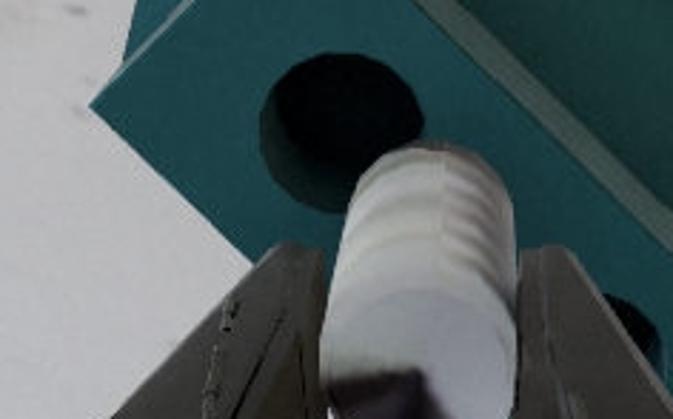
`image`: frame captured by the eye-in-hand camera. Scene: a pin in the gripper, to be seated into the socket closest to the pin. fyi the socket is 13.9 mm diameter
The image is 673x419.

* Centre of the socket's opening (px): (341, 133)
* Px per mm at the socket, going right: 11.9
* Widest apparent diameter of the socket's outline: 168 px
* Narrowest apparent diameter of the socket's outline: 160 px
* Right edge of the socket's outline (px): (426, 134)
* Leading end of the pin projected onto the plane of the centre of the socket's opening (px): (438, 142)
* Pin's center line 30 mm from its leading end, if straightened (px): (417, 343)
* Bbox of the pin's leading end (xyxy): [350, 136, 511, 294]

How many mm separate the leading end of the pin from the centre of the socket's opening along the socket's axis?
Can't tell exactly when looking along the axis: probably 16 to 37 mm. A side view would settle it.
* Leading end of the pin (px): (431, 215)
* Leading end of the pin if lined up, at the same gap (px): (321, 206)
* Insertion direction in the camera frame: [0.02, -0.14, 0.99]
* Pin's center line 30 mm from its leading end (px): (421, 335)
